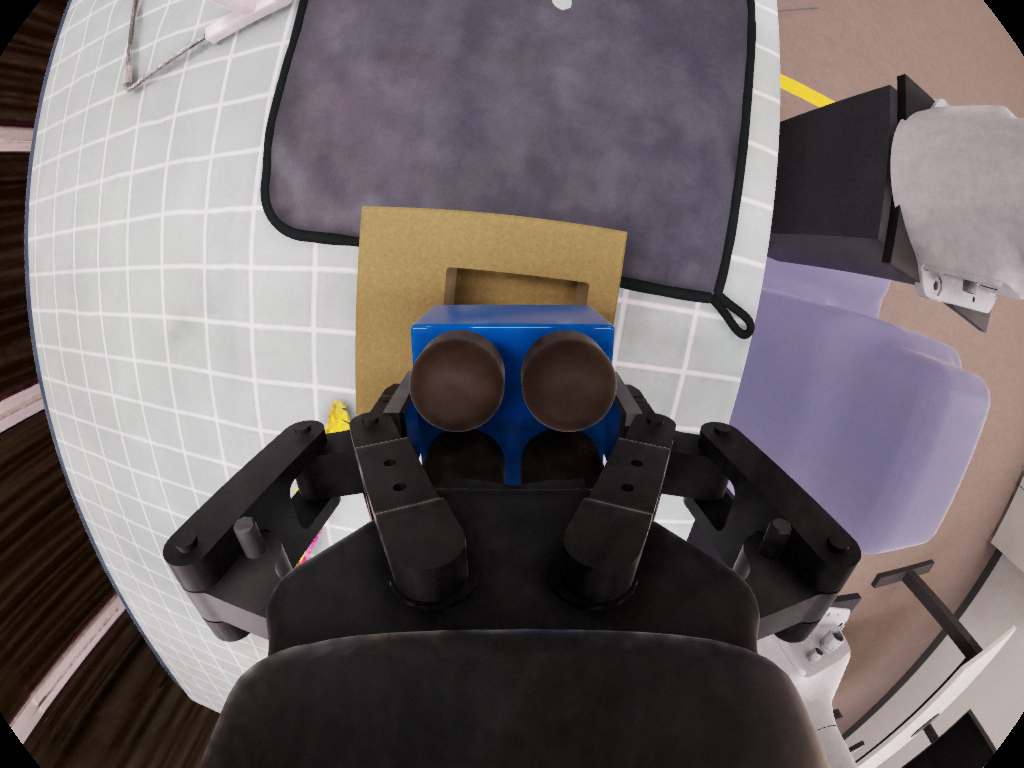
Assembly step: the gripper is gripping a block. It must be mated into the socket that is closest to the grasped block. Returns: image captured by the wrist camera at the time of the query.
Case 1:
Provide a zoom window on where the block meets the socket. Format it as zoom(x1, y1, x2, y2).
zoom(370, 230, 650, 510)
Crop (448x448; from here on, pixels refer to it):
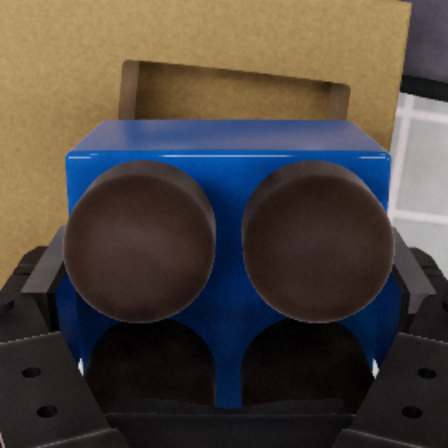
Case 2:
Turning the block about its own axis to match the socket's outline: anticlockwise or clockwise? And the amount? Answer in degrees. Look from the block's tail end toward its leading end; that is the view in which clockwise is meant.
6 degrees clockwise
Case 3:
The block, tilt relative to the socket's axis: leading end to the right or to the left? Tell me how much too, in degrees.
1 degree left
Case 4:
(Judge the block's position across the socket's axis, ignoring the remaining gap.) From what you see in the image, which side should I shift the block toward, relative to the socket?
The left
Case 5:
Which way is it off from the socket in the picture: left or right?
Right
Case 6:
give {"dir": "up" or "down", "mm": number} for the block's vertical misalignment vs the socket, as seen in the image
{"dir": "down", "mm": 9}
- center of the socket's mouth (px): (224, 182)
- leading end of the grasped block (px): (227, 241)
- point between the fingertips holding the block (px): (227, 267)
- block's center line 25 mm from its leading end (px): (227, 279)
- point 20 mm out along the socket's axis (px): (224, 199)
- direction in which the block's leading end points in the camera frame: [-0.01, -0.34, 0.94]
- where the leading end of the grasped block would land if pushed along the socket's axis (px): (227, 212)
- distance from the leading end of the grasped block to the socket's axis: 9 mm
